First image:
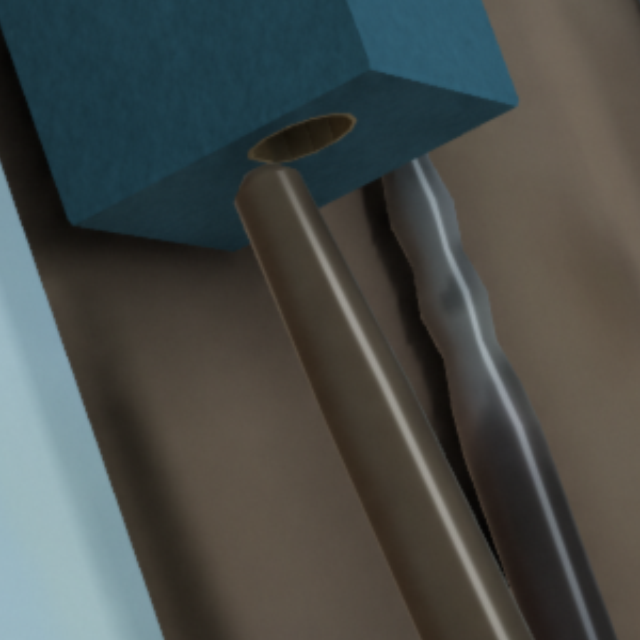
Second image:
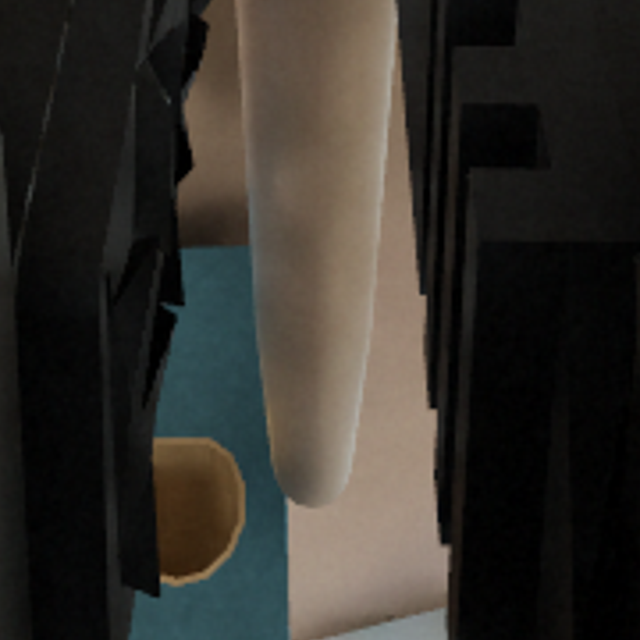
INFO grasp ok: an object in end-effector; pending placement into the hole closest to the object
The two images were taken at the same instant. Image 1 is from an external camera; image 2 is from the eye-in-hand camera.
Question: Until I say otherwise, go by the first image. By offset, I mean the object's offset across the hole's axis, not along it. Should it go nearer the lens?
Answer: No
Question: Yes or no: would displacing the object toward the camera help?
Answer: No
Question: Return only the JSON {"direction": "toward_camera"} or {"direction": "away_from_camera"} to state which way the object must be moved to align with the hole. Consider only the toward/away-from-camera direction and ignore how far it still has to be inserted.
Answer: {"direction": "away_from_camera"}
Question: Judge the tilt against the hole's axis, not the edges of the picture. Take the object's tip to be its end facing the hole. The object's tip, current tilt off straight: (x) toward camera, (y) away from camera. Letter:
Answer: y
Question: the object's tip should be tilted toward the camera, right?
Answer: yes
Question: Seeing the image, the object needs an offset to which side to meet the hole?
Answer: The right
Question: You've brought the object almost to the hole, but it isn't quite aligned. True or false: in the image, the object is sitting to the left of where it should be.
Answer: True
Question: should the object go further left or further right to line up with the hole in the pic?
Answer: further right
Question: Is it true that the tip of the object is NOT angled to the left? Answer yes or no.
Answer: no
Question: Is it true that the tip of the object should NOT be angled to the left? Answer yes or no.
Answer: yes
